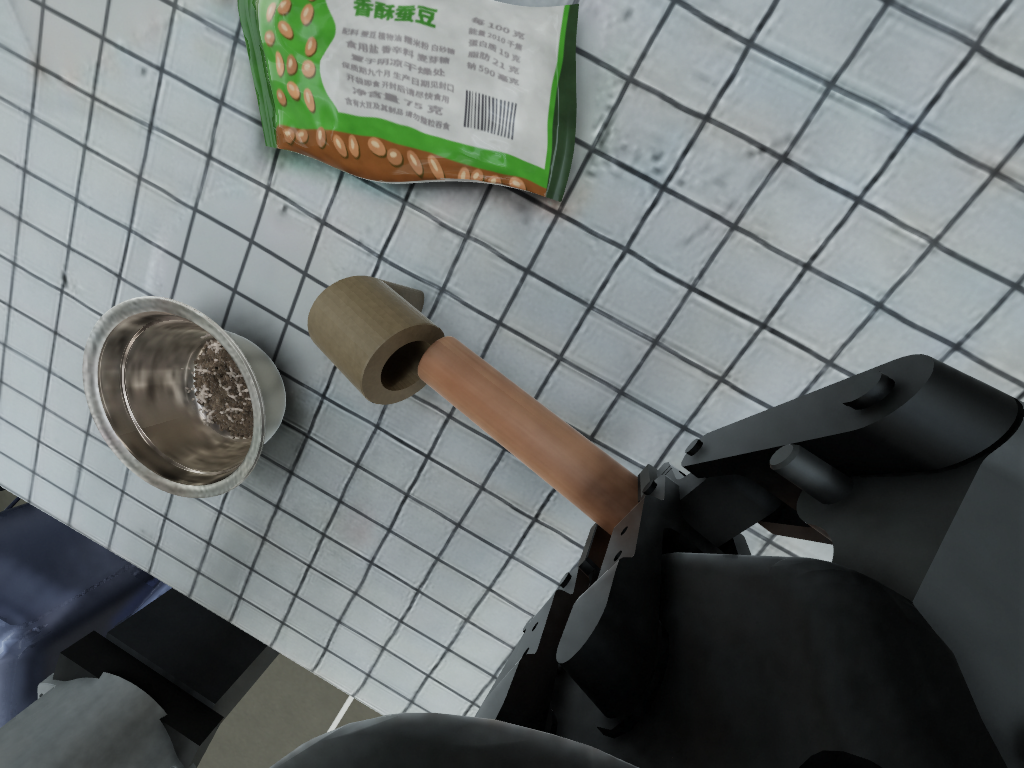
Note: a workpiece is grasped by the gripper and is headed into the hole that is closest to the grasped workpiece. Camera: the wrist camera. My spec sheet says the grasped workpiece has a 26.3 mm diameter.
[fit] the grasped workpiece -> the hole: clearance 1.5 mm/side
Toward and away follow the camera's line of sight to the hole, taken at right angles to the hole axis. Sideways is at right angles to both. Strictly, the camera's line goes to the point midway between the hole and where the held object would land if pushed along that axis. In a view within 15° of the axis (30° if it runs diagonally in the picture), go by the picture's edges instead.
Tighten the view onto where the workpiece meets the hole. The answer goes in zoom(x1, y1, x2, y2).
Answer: zoom(320, 210, 590, 480)
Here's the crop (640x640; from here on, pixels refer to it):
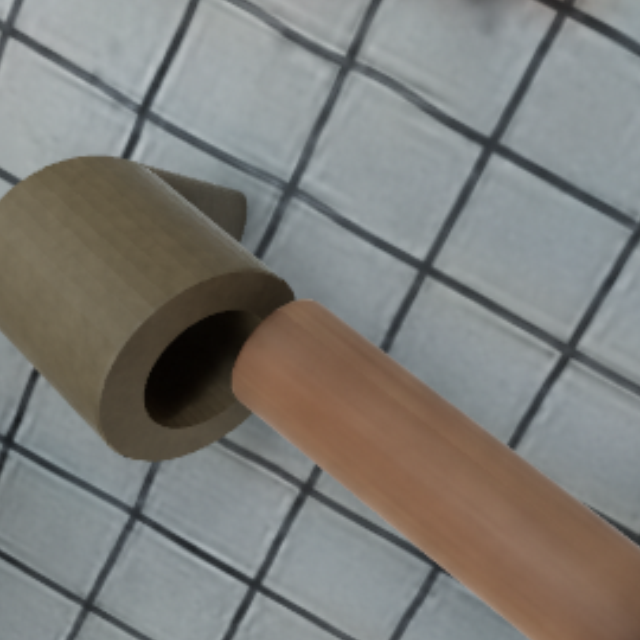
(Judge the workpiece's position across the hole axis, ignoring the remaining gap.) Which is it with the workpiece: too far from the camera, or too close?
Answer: Too far from the camera, 4.0 mm.
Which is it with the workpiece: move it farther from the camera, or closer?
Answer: Move it closer to the camera, 4.0 mm.
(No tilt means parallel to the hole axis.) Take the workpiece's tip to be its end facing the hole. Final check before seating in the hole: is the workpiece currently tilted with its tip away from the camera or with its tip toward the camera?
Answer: It is tilted with its tip 8° toward the camera.
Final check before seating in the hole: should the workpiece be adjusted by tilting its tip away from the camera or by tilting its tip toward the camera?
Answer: It should be adjusted by tilting its tip 8° away from the camera.
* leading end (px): (274, 347)
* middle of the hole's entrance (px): (209, 371)
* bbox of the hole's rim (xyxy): [143, 310, 268, 428]
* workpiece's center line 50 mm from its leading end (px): (460, 494)
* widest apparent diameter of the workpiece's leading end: 124 px
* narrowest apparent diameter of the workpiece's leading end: 55 px
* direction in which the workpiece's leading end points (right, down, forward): [-0.78, -0.60, 0.19]
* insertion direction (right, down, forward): [-0.73, -0.60, 0.33]
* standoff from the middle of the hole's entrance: 4.4 mm
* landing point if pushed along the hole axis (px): (261, 335)
